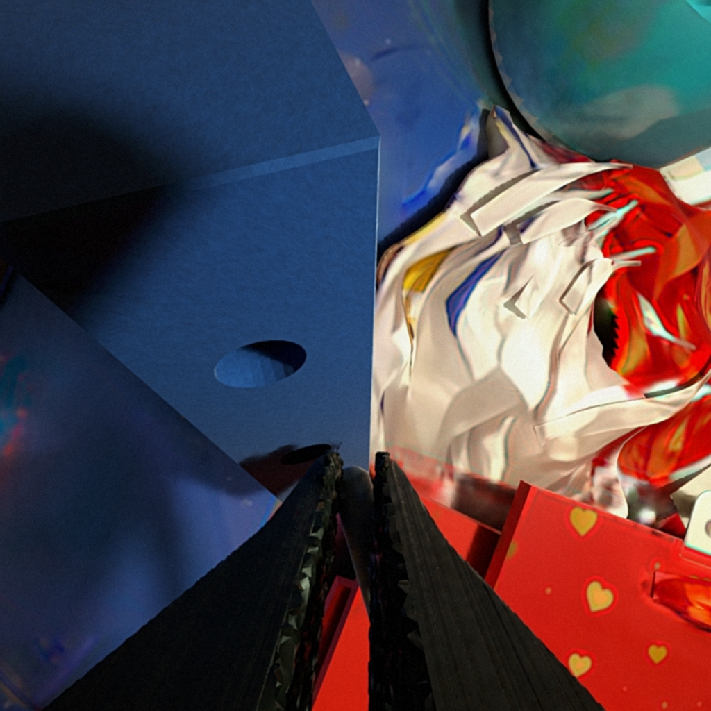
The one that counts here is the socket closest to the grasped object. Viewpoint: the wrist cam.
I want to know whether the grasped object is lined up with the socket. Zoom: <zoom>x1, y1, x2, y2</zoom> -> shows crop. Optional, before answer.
<zoom>240, 390, 440, 590</zoom>
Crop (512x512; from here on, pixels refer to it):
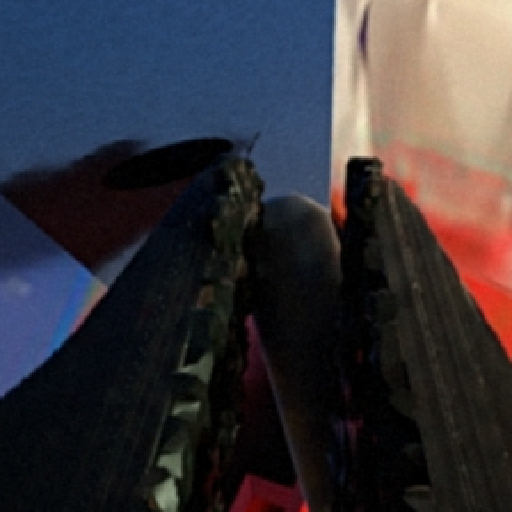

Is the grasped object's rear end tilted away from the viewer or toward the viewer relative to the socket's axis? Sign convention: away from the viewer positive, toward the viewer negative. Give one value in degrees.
17.4

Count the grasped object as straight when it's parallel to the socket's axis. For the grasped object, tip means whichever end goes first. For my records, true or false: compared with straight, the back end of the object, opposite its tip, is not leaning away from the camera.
False

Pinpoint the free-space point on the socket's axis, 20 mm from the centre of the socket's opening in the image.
(224, 378)

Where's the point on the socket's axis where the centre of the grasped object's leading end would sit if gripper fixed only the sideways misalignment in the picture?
(185, 229)

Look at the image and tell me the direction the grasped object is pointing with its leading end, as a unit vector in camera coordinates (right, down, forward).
[-0.29, -0.94, 0.15]

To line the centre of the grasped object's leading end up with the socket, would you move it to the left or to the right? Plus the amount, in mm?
8.6 mm left

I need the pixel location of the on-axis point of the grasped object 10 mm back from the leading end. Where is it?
(303, 305)

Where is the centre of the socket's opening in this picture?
(168, 164)

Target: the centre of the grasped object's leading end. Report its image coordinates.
(272, 200)

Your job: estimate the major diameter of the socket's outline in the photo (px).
138

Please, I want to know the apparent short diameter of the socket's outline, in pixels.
37

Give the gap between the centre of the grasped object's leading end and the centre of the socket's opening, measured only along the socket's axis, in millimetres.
6.4

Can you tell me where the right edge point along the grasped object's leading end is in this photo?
(311, 187)

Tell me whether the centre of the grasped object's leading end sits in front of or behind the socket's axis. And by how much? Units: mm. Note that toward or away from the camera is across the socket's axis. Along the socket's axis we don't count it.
0.7 mm in front

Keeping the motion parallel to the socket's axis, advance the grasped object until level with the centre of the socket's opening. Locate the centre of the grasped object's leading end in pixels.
(252, 136)
